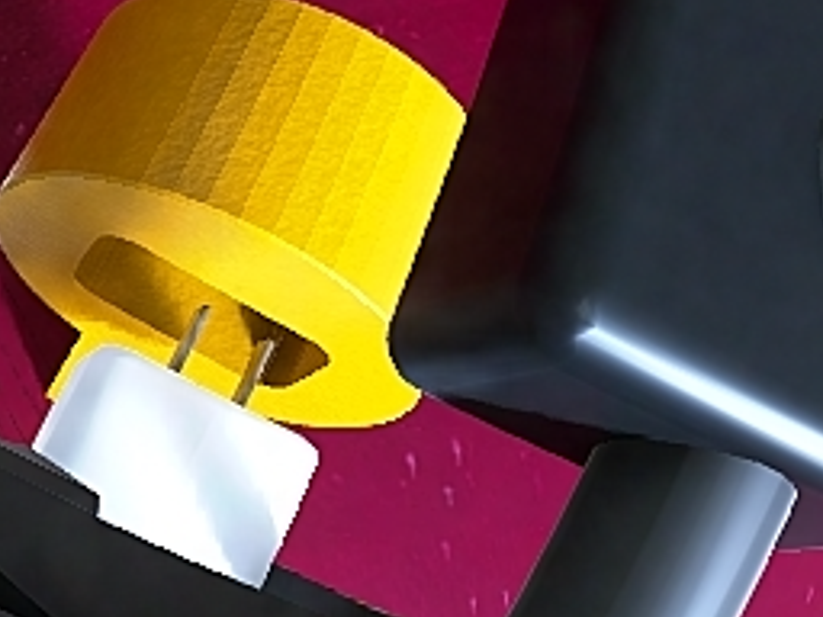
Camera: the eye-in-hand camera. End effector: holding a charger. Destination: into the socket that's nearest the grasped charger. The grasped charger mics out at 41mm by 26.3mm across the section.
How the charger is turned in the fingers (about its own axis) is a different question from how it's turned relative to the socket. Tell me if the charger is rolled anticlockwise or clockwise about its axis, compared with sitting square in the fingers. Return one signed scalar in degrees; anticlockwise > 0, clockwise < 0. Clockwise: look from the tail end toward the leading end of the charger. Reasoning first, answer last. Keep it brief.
Across its leading end, its midline runs from (199,305) to (270,343)
Square in the fingers, that would run from (199,305) to (269,343)
So it's rolled about 2° anticlockwise
Answer: +2
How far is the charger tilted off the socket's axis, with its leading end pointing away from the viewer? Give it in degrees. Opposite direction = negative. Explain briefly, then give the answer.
If it were straight, the charger would be seen about 68° from end-on
It's seen about 73° from end-on
Its tail end leans 73 - 68 = 5° away from the viewer, so its leading end points toward the viewer
Answer: -5
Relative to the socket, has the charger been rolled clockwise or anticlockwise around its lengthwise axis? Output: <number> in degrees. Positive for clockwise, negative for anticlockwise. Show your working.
Across its leading end, its midline runs from (199,305) to (270,343)
Matched to the socket, that would run from (199,306) to (270,343)
So it's rolled about 1° clockwise
Answer: +1
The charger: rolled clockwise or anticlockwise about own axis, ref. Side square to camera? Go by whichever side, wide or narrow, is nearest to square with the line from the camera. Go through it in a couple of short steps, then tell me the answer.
Across its leading end, its midline runs from (199,305) to (270,343)
Square to the camera, that would run from (197,308) to (272,341)
So it's rolled about 13° clockwise
Answer: Clockwise
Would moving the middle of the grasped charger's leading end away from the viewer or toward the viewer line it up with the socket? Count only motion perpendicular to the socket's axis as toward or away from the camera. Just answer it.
Away
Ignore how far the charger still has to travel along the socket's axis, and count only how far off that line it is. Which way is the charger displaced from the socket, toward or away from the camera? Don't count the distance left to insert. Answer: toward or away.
toward
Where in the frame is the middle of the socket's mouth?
(197,317)
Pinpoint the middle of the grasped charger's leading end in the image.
(235,325)
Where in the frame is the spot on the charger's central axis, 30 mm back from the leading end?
(160,480)
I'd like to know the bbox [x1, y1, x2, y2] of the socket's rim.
[65, 226, 343, 394]
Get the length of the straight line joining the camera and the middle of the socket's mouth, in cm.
21.5 cm
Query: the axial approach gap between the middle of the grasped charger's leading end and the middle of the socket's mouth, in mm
1.5 mm
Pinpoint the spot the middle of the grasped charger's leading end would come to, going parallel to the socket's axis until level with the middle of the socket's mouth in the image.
(238,317)
